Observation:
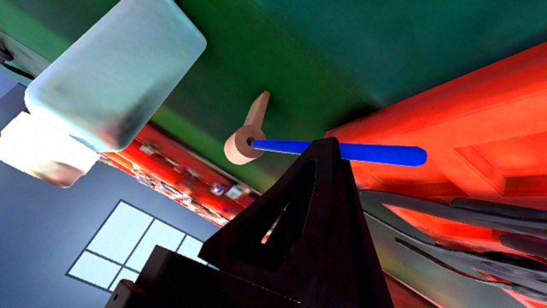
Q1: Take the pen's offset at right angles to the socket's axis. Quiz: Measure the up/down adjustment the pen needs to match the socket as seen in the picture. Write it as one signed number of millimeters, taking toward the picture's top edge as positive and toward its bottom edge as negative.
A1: +2.7 mm

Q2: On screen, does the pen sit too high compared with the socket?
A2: No

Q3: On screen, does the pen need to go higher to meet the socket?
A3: Yes

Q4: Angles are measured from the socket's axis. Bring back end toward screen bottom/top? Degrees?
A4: Toward screen top, 14°

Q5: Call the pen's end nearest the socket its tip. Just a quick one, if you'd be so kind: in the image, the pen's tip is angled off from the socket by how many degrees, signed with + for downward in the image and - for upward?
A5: -14°

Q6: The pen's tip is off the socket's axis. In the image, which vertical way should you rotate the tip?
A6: Down

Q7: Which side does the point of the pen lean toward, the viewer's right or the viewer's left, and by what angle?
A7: The viewer's left, 12°

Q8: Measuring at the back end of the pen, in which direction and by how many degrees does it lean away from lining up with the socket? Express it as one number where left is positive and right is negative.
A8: -12°

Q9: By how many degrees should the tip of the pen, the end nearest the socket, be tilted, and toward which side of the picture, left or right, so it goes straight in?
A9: 12° to the right
